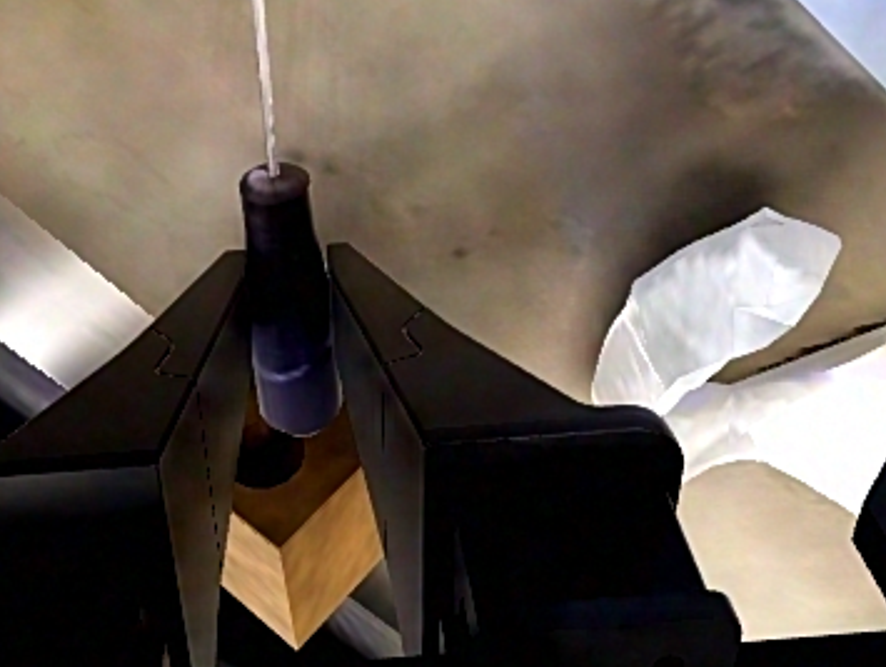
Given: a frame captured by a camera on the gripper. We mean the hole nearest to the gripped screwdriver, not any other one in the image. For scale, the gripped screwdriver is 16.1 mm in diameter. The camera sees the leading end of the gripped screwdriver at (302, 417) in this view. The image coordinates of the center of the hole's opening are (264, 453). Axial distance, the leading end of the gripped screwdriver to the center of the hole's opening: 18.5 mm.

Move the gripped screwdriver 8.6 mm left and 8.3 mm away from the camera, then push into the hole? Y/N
Yes. It's already straight, so go ahead.
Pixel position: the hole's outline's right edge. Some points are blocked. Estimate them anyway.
(305, 445)
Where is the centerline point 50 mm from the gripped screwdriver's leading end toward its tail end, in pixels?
(278, 210)
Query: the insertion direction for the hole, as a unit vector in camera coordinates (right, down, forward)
[0.08, 0.83, 0.55]
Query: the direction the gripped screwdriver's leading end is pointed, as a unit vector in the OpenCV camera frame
[0.07, 0.85, 0.52]
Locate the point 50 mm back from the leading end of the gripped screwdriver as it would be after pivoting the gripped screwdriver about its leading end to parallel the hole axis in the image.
(274, 216)
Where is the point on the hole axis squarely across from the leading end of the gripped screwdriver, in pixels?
(253, 392)
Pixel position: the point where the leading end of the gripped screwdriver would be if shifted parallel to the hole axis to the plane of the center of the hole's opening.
(311, 478)
